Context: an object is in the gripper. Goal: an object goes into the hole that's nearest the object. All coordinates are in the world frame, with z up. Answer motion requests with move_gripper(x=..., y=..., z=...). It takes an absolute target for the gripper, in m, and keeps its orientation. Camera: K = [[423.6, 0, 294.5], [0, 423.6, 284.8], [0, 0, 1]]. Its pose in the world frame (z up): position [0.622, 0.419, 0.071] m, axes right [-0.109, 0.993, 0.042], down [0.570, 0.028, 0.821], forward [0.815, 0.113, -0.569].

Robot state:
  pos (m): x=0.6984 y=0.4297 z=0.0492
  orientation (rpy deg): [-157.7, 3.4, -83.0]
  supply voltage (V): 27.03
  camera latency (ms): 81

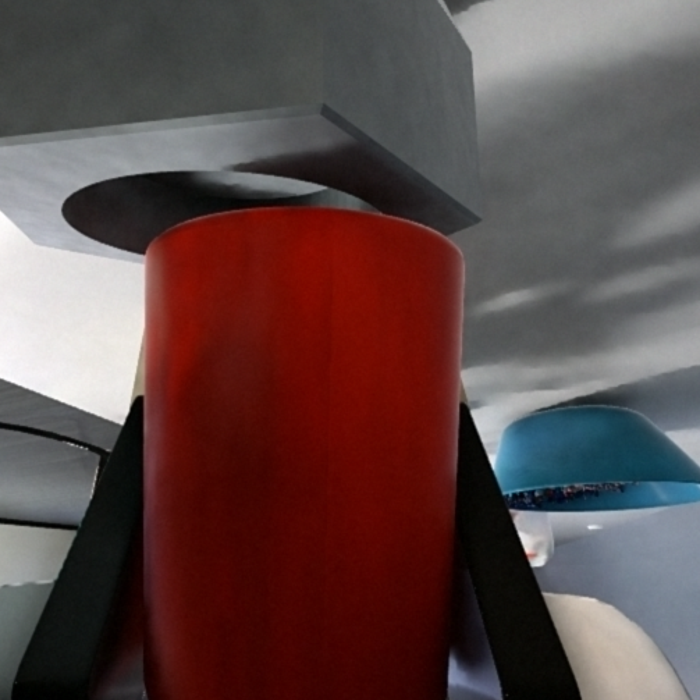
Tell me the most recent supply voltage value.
27.03 V
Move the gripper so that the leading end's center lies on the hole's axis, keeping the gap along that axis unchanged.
move_gripper(x=0.7054, y=0.4183, z=0.0458)
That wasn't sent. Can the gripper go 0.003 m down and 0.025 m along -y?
move_gripper(x=0.6984, y=0.4047, z=0.0462)
